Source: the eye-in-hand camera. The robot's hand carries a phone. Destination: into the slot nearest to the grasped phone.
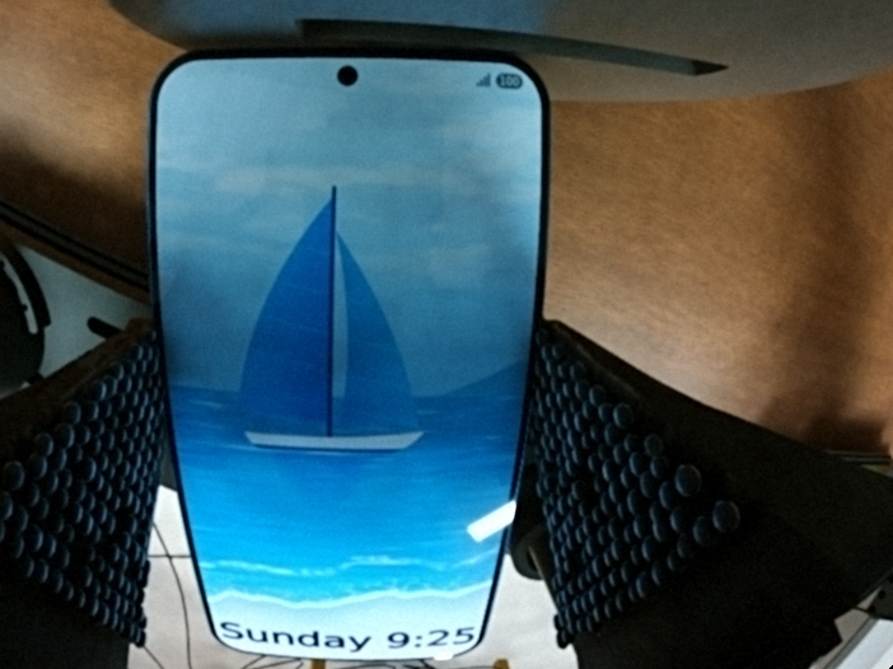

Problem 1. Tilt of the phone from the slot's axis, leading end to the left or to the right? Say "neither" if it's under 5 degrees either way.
neither

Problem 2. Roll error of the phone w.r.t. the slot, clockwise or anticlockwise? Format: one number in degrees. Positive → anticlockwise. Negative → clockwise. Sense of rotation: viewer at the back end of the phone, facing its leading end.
0

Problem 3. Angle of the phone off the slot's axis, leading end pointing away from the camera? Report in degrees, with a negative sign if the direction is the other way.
1

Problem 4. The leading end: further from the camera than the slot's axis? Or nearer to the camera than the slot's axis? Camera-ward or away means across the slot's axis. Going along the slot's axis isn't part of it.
Further

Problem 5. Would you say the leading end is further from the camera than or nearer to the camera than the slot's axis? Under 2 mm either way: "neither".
Further

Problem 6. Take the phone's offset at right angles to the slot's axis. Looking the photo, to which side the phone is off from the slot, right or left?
Left

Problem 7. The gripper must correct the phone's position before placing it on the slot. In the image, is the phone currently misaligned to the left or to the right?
To the left
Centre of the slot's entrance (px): [534, 44]
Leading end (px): [354, 48]
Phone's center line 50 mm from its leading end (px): [346, 314]
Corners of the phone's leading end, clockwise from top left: [184, 44], [526, 52], [513, 61], [197, 53]
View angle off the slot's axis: 76 degrees

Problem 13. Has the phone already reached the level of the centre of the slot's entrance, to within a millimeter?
Yes
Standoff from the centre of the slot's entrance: 0.7 mm
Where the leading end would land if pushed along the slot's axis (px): [354, 44]
